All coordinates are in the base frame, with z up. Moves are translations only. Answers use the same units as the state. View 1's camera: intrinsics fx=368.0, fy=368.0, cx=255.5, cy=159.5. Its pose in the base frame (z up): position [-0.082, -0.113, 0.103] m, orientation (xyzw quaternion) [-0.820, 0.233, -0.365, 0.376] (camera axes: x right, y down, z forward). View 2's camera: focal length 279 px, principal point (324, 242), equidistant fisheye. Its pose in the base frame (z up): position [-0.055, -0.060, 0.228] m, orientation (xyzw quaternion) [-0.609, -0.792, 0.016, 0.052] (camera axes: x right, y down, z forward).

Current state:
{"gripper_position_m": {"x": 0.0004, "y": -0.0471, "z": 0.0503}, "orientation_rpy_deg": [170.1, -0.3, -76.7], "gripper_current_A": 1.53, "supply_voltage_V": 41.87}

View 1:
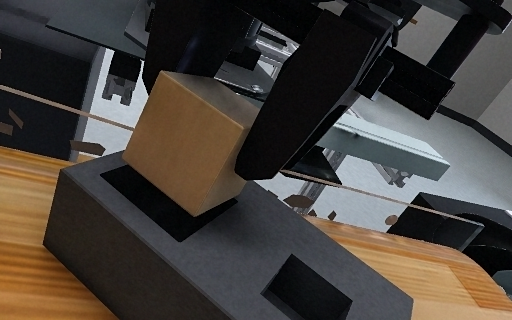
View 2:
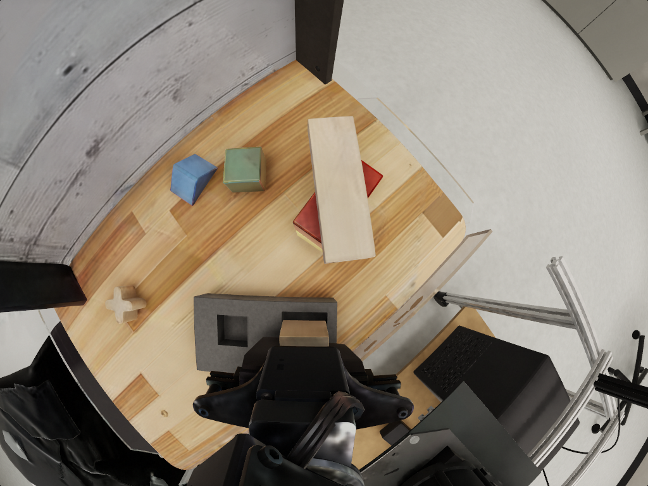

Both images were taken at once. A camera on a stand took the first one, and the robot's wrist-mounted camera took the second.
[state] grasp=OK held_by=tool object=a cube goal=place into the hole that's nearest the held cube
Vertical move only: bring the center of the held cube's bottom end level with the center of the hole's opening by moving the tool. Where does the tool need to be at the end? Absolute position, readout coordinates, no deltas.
{"x": 0.0004, "y": -0.0471, "z": 0.0469}

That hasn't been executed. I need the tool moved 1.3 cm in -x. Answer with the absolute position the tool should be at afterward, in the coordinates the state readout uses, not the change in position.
{"x": -0.0126, "y": -0.0471, "z": 0.0503}
